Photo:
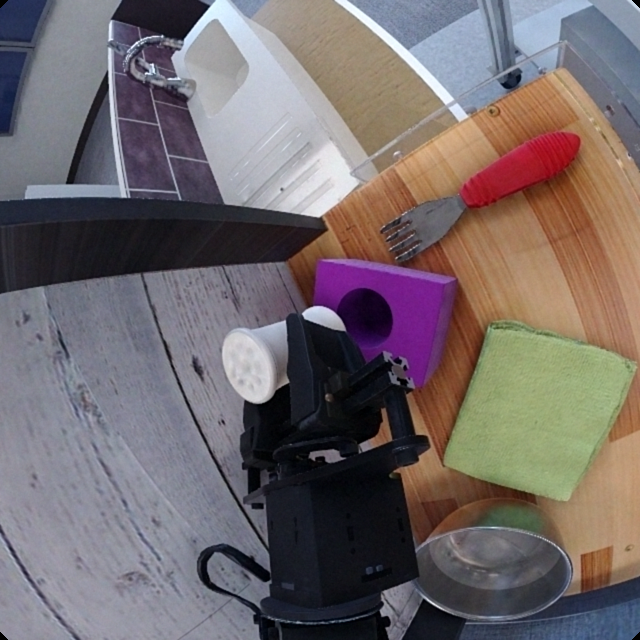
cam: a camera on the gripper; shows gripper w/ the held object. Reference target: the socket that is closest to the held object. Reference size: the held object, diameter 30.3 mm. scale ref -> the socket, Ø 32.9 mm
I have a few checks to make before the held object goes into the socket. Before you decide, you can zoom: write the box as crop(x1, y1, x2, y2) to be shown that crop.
crop(180, 210, 390, 420)
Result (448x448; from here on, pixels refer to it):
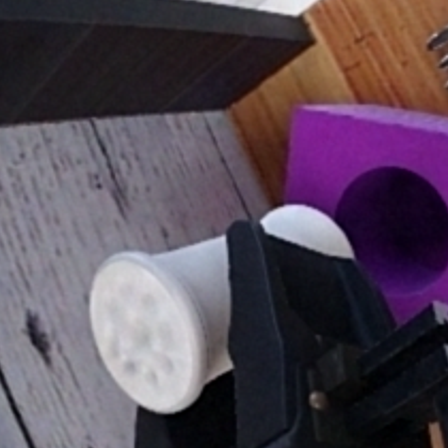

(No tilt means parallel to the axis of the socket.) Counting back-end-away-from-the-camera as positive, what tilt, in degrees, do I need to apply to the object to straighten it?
-3.3 degrees

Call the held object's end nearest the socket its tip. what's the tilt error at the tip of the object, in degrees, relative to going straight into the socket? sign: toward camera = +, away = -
+3.3°
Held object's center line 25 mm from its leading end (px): [233, 297]
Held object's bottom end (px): [305, 268]
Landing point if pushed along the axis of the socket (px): [346, 251]
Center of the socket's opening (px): [391, 233]

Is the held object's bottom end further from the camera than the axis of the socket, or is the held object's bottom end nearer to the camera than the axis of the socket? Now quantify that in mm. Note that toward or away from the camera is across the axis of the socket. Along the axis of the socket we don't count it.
Further, 14.1 mm

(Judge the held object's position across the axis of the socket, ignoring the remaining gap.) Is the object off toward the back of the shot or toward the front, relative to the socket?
Toward the back
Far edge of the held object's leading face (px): [261, 285]
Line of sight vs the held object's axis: 39.4°
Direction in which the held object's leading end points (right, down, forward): [0.59, -0.20, 0.78]
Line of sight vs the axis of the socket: 28.0°

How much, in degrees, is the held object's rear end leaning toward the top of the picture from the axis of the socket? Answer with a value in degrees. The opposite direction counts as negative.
-0.4
